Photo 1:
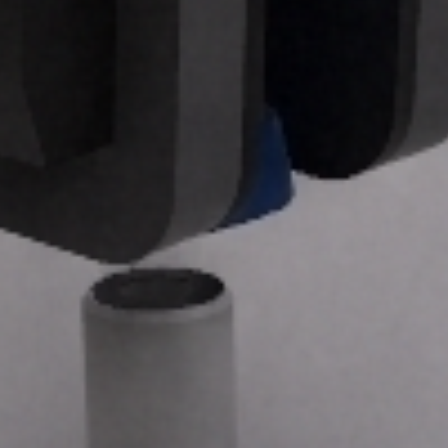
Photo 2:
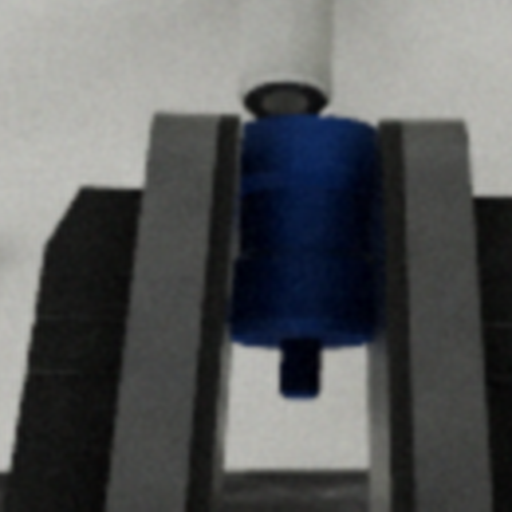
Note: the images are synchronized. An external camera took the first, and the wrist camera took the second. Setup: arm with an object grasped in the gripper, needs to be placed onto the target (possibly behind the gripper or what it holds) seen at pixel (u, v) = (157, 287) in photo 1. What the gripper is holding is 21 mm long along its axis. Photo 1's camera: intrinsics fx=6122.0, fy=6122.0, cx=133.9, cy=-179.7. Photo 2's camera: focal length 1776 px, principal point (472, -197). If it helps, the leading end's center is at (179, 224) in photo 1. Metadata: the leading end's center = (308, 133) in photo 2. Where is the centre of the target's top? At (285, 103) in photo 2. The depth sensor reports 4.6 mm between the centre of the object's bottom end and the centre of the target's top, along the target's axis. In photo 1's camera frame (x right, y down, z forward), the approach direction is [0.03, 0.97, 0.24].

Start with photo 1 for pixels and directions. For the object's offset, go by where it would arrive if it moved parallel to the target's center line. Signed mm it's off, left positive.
-1.3 mm
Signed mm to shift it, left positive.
1.3 mm
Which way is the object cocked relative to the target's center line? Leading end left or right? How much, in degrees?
right, 11°
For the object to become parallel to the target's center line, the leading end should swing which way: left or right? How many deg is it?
left, 11°
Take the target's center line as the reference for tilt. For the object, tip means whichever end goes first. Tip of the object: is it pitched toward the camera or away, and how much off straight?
Toward, 10°
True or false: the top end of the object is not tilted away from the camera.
False
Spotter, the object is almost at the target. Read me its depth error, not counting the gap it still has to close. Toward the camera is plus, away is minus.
+3.7 mm
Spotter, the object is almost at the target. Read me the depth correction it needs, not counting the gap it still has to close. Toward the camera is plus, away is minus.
-3.7 mm
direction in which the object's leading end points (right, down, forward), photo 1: [0.22, 0.97, 0.07]
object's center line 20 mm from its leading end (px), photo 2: (300, 390)
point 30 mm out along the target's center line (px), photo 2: (273, 462)
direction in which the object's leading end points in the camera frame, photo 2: [-0.01, -0.91, 0.42]
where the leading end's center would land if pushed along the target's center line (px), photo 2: (309, 83)
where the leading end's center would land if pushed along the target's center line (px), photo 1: (182, 309)
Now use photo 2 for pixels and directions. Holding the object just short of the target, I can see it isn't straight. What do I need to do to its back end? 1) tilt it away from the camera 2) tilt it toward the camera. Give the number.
2
